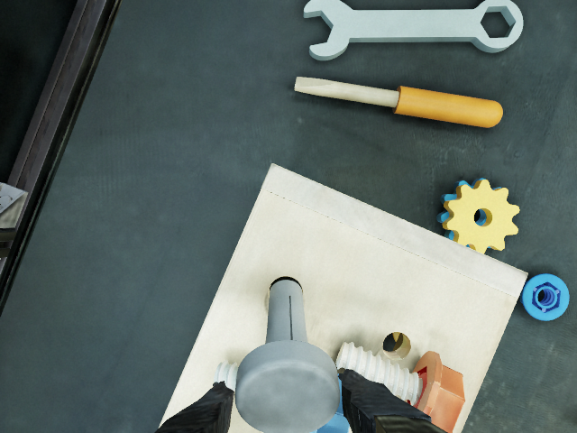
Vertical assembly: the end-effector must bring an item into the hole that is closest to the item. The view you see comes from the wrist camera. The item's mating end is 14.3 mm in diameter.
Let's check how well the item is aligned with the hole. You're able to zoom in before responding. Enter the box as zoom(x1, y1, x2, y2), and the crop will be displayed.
zoom(200, 200, 390, 390)
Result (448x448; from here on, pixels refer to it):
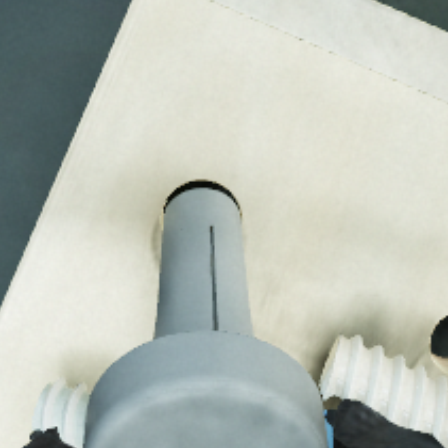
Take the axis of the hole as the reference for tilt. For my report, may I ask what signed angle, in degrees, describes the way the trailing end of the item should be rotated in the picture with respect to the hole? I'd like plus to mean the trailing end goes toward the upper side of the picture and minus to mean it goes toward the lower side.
+26°
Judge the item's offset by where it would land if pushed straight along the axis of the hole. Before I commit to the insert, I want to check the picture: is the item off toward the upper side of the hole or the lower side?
It's off toward the upper side in the picture.
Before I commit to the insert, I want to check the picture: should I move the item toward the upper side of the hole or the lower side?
Move it toward the lower side in the picture.
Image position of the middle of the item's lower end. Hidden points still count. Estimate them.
[202, 219]
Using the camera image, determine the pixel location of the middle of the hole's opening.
[201, 220]
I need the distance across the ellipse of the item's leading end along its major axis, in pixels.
78 px
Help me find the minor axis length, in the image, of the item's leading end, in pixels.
63 px
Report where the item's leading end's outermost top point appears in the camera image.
[202, 187]
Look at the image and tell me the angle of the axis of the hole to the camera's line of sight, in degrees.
11°
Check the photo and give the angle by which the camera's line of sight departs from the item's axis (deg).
37°
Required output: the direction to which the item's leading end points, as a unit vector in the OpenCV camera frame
[-0.02, -0.44, 0.90]
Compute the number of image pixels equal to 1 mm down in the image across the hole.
5.3
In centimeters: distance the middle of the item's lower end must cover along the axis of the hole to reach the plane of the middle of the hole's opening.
Hard to tell from nearly end-on: about 0 to 1.7 cm. A side view would help.
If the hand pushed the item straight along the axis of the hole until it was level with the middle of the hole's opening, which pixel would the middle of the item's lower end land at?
[201, 211]
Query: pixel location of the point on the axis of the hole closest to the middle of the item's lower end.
[201, 228]
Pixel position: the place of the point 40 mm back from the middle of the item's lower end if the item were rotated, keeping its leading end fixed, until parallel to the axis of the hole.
[202, 273]
